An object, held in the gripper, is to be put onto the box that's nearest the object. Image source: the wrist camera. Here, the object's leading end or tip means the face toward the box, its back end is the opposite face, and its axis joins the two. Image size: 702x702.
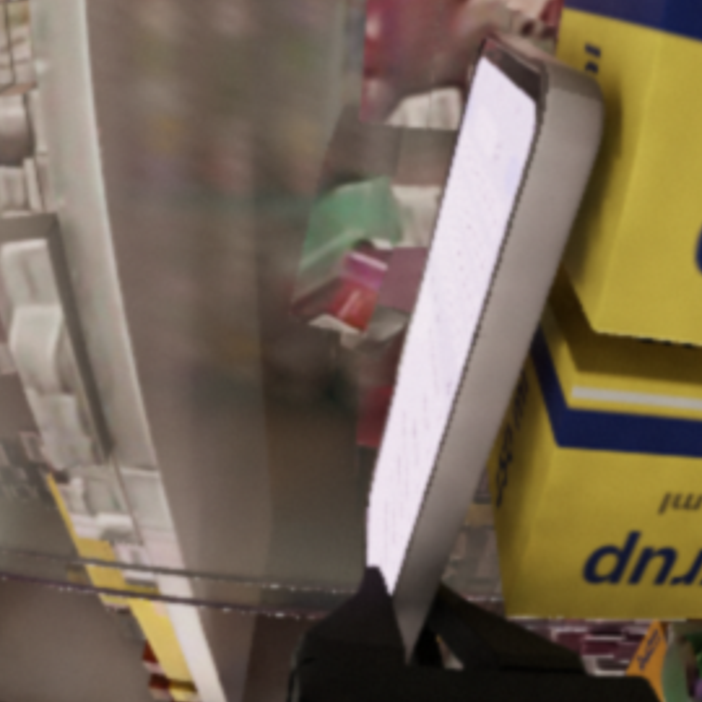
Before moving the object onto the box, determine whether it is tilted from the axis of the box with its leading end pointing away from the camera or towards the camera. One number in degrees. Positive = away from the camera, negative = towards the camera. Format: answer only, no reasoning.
6
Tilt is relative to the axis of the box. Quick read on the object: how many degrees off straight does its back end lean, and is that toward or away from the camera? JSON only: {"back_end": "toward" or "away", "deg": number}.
{"back_end": "toward", "deg": 6}
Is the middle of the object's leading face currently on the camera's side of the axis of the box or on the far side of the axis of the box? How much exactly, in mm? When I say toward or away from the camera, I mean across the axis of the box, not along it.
Can't tell exactly from this view: somewhere between 2 mm to the camera's side and 11 mm to the far side. I'd look again from closer, or from another side.
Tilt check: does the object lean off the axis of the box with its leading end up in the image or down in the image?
down
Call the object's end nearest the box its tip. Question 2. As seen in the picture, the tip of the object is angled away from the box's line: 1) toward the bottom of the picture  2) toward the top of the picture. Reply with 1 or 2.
1
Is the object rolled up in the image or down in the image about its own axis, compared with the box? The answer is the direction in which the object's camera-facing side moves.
down
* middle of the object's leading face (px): [461, 388]
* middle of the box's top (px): [516, 415]
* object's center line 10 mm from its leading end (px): [422, 382]
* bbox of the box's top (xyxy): [482, 230, 577, 620]
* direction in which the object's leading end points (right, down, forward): [0.98, 0.14, 0.15]
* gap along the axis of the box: 13 mm
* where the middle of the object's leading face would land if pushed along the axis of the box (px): [511, 392]
